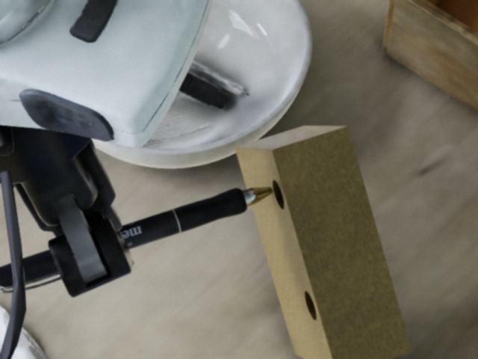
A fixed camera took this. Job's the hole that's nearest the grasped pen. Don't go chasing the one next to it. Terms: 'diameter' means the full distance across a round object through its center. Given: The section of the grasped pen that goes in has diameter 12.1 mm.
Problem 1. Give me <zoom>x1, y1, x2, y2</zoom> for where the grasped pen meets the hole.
<zoom>170, 100, 300, 230</zoom>
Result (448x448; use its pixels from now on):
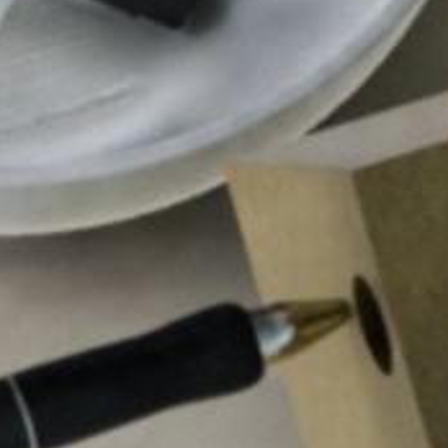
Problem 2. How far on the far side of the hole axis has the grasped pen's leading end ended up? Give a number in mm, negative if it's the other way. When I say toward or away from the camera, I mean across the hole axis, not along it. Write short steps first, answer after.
Leading end at (349, 308), hole at (372, 325)
Gap along the axis ≈ 0.2 mm
Pushed straight in, it lands at (350, 308)
Its miss has a component of 16.3 px to the far side
Scale that way ≈ 1.67 px/mm
Offset = 16.3 / 1.67 = 9.8 mm
Final answer: 9.8
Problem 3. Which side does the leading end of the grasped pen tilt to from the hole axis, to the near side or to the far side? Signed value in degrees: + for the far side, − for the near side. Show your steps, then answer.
Leading end at (349, 308)
30 mm back along its center line: (137, 377)
If it were straight, that would be at (137, 375)
The difference has a component of 0.7 px to the far side
At about 1.38 px/mm, that's 0.7 / 1.38 = 0.5 mm
Its rear end leans asin(0.5 / 30) = 1° that way, so its leading end points to the near side
Final answer: -1
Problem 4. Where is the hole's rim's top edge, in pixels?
(356, 274)
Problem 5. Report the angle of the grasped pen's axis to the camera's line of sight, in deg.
78°
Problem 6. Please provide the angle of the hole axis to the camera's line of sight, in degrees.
77°
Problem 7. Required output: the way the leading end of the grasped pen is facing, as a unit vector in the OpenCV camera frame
[0.93, -0.30, 0.19]
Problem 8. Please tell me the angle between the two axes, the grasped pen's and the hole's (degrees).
1°
